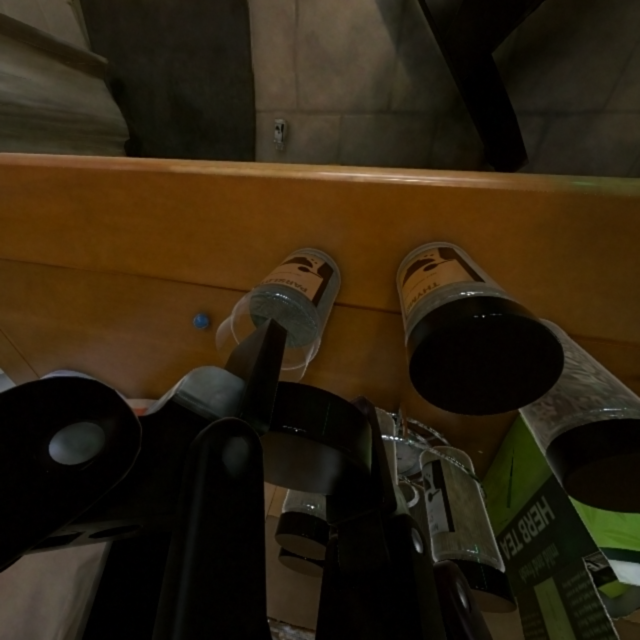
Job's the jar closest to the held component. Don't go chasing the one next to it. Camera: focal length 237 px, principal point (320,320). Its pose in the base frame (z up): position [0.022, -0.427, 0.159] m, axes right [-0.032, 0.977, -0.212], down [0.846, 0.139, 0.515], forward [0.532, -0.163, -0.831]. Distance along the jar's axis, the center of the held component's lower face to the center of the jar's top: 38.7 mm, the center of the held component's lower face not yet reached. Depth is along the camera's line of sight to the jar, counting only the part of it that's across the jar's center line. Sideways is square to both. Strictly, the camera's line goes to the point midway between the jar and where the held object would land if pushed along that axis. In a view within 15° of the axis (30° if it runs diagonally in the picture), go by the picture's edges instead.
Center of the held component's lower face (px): (300,423)
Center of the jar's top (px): (272,335)
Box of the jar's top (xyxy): [229, 293, 318, 370]
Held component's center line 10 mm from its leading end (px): (292,457)
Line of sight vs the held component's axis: 65°
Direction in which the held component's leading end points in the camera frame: [0.17, -0.63, 0.76]
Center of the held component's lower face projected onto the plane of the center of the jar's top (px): (324,348)
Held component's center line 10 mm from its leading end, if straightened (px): (290,454)
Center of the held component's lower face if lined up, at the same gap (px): (228,402)
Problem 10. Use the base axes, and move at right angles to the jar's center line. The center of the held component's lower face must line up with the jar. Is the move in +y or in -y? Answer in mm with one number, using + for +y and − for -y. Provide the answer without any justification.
-24.5
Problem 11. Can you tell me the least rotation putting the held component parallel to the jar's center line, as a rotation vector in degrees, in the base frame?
[3, -8, 0]
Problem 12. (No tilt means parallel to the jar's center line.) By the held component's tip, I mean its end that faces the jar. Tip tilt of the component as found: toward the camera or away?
As found, the tip is tilted 6° toward the camera.
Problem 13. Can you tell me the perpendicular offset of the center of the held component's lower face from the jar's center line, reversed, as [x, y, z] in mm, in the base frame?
[-2.7, -24.5, 0.0]
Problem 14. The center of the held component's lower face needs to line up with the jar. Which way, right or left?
Left
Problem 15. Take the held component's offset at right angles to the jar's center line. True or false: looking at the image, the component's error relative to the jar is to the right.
True
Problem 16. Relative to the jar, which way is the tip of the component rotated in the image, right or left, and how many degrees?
Left, 5 degrees
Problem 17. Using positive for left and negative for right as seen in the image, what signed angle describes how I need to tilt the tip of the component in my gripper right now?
-5°
